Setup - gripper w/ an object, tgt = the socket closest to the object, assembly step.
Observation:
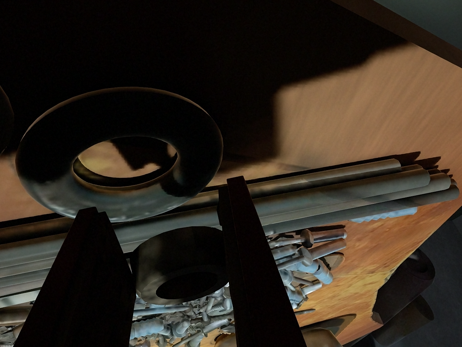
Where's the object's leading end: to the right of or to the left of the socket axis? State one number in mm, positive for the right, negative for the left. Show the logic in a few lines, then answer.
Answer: Leading end at (180, 252), socket at (129, 179)
Gap along the axis ≈ 22.7 mm
Pushed straight in, it lands at (163, 172)
Its miss has a component of 34.8 px to the right
Scale that way ≈ 3.95 px/mm
Offset = 34.8 / 3.95 = 8.8 mm
So: 8.8
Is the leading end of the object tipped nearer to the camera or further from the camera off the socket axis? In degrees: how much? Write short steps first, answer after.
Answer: Leading end at (180, 252)
10 mm back along its center line: (189, 293)
If it were straight, that would be at (189, 294)
The difference has a component of 0.5 px nearer to the camera
At about 1.46 px/mm, that's 0.5 / 1.46 = 0.3 mm
Its back end leans asin(0.3 / 10) = 2° that way, so its leading end points further from the camera
So: Further, 2 degrees
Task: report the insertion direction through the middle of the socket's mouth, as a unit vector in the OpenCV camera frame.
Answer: [-0.26, -0.81, 0.53]
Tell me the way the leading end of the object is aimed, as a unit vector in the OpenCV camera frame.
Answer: [-0.26, -0.79, 0.55]
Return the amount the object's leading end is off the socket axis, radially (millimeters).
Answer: 8.8 mm
